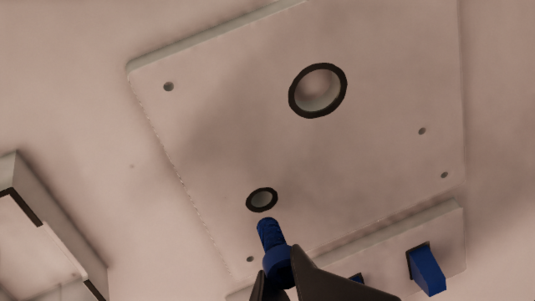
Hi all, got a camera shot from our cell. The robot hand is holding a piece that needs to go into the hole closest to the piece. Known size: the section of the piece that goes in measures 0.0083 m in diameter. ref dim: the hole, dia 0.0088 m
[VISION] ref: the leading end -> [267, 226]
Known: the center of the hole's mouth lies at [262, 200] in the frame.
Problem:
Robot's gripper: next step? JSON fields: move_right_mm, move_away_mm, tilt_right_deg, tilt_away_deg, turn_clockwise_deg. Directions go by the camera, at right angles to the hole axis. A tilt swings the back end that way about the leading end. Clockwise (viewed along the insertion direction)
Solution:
{"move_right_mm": 2.0, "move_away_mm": -1.8, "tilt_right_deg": 1, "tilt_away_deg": 10, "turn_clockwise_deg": 0}
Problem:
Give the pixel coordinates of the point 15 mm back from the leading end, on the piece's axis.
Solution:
[277, 250]
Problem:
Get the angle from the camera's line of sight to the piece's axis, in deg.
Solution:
36.7
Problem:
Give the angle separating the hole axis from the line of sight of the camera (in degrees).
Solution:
44.1
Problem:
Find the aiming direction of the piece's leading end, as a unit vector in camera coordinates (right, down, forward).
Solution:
[-0.22, -0.44, 0.87]
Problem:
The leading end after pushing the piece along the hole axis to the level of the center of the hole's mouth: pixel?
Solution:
[258, 205]
